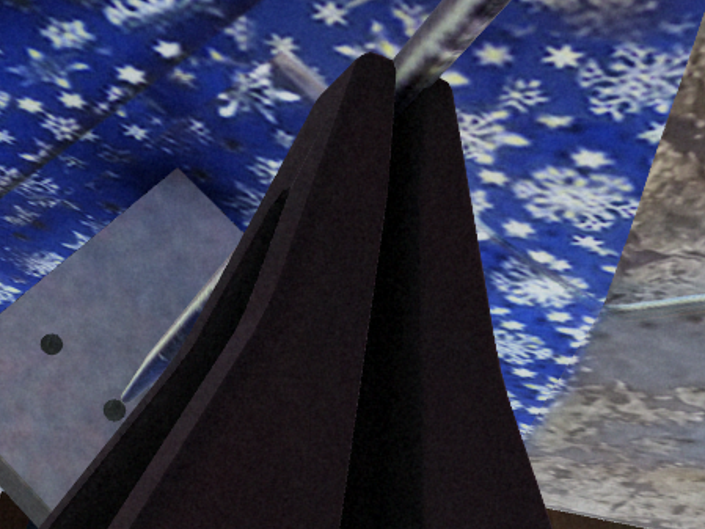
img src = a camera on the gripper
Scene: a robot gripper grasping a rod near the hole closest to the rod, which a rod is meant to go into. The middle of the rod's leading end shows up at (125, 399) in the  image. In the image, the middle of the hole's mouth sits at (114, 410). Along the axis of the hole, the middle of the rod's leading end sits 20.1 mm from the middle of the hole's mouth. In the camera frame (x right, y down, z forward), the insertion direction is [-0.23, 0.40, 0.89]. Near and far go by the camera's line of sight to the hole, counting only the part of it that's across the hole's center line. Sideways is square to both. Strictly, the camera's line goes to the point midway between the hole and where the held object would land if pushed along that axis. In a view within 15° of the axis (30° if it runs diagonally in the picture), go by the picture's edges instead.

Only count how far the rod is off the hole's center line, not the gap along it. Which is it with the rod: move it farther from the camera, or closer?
Move it farther from the camera, 2.7 mm.
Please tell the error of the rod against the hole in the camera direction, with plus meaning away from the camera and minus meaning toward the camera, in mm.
-2.7 mm
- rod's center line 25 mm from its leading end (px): (152, 368)
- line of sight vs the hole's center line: 16 deg
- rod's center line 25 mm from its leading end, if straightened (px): (145, 366)
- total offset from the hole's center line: 2.8 mm
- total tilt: 3 deg
